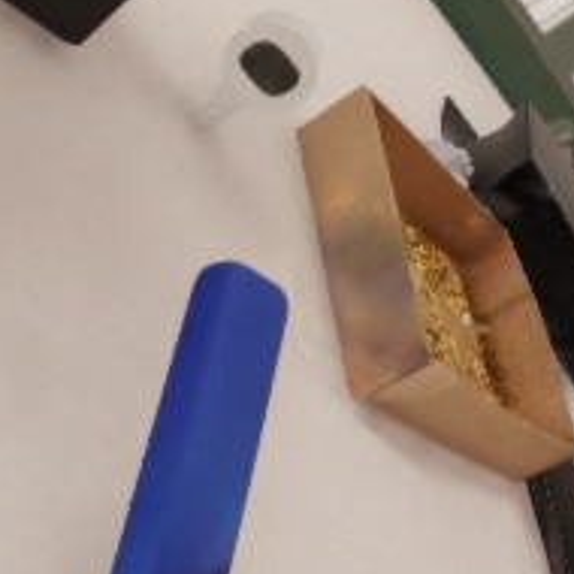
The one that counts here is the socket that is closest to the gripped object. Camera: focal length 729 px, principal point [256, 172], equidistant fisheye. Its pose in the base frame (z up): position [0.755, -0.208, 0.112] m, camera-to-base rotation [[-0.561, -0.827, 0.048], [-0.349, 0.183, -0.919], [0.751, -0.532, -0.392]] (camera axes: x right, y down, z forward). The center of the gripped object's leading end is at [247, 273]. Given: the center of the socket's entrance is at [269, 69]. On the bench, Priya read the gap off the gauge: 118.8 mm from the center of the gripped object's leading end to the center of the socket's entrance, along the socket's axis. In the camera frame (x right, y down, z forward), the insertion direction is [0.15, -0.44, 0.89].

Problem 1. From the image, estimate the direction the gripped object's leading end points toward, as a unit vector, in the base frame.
[0.56, -0.75, 0.35]
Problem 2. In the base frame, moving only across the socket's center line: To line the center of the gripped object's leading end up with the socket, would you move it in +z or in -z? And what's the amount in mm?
-z, 7 mm
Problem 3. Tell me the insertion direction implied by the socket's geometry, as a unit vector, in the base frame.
[0.32, -0.95, 0.00]
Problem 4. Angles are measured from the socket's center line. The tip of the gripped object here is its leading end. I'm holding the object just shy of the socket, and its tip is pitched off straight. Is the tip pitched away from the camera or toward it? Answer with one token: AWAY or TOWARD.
TOWARD
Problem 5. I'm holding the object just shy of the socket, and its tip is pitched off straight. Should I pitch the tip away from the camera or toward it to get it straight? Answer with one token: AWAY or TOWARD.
AWAY
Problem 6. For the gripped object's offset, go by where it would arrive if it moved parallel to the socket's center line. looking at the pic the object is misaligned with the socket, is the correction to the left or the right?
to the left
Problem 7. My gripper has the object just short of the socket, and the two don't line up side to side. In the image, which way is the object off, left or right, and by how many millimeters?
Right, 12 mm
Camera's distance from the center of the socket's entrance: 25.2 cm
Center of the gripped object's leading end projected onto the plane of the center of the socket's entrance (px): [302, 78]
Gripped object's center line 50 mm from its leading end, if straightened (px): [191, 462]
